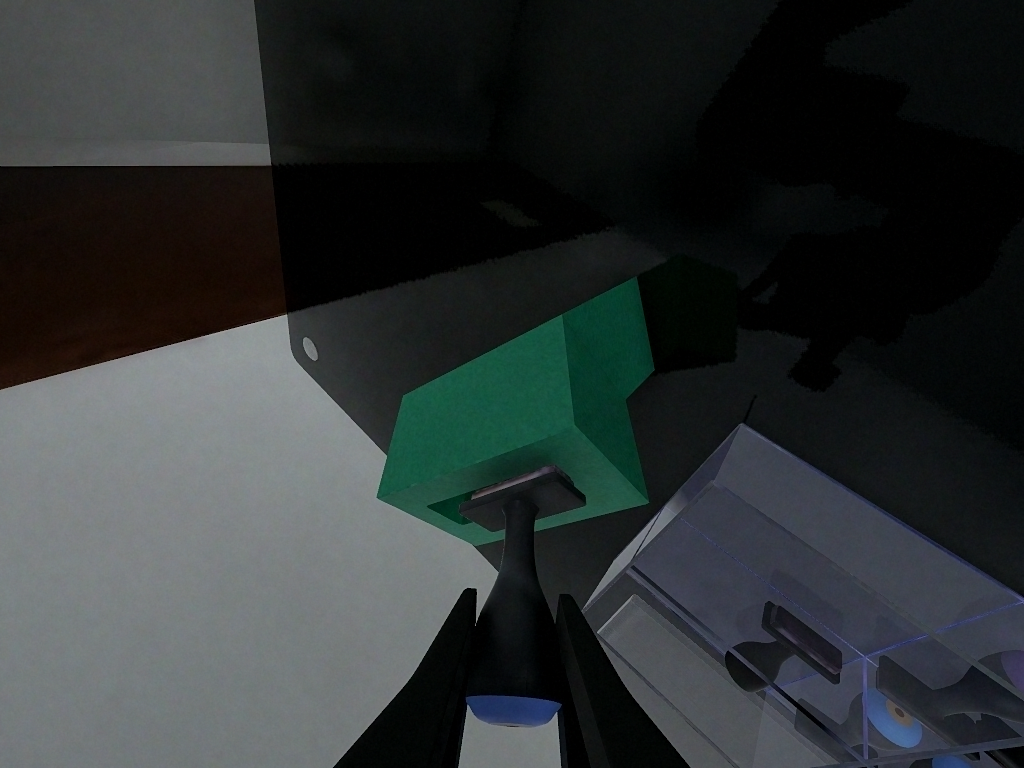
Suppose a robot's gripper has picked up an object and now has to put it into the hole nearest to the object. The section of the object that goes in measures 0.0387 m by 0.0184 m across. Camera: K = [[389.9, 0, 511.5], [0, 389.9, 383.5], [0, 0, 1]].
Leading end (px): (521, 485)
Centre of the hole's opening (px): (484, 503)
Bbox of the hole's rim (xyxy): [424, 477, 547, 525]
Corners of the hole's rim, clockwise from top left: (424, 506), (513, 477), (547, 501), (461, 525)
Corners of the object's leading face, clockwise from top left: (471, 491), (553, 461), (574, 479), (494, 505)
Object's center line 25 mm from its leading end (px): (518, 563)
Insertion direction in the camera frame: [0.02, -0.74, 0.67]
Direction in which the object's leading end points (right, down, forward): [0.05, -0.71, 0.70]
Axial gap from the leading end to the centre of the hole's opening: 6 mm
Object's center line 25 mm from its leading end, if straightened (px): (521, 564)
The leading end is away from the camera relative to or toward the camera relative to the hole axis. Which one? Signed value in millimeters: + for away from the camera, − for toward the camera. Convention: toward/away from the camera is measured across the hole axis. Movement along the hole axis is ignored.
-27
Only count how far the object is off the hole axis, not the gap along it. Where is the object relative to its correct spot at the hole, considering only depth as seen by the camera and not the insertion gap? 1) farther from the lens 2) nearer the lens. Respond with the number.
2
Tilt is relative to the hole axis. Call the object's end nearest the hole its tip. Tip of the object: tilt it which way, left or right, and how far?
2° to the left
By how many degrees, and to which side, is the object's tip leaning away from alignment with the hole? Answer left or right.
2 degrees, right
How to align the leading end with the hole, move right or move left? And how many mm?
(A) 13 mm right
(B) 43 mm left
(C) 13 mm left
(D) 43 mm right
C
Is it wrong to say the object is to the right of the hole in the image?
No
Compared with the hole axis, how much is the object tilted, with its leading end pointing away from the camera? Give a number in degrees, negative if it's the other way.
2
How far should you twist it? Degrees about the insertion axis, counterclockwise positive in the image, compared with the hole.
-3
